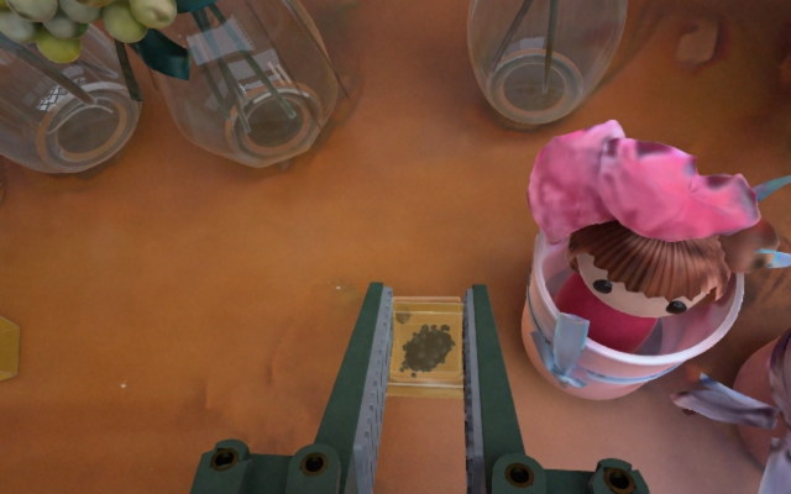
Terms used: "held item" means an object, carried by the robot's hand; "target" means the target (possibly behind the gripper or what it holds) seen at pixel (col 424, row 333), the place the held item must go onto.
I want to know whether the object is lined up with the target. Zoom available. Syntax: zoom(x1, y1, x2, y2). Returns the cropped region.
zoom(310, 264, 540, 494)
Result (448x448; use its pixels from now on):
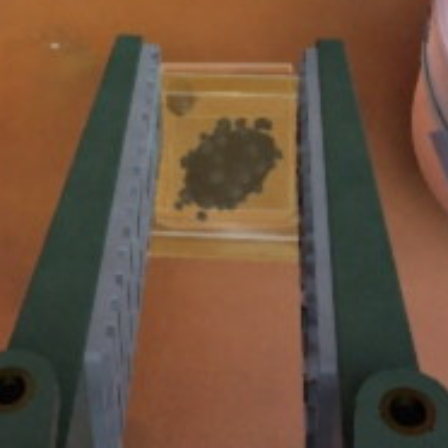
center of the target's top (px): [221, 135]
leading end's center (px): [229, 174]
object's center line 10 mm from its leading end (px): [228, 160]
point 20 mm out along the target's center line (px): [212, 109]
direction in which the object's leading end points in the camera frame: [0.08, 0.42, 0.90]
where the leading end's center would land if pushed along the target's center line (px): [236, 192]
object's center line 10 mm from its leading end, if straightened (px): [225, 162]
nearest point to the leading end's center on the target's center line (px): [214, 112]
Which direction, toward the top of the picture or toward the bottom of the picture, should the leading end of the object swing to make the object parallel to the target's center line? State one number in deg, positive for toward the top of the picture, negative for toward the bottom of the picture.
1
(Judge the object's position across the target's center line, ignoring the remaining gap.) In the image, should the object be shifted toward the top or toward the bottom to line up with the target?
Toward the top
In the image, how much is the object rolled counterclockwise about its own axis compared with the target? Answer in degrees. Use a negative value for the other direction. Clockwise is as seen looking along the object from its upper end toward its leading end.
0
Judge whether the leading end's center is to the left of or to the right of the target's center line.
right
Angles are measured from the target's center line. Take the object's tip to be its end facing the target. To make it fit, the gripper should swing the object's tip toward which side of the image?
Right
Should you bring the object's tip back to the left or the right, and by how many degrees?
The right, 3°
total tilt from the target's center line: 3°
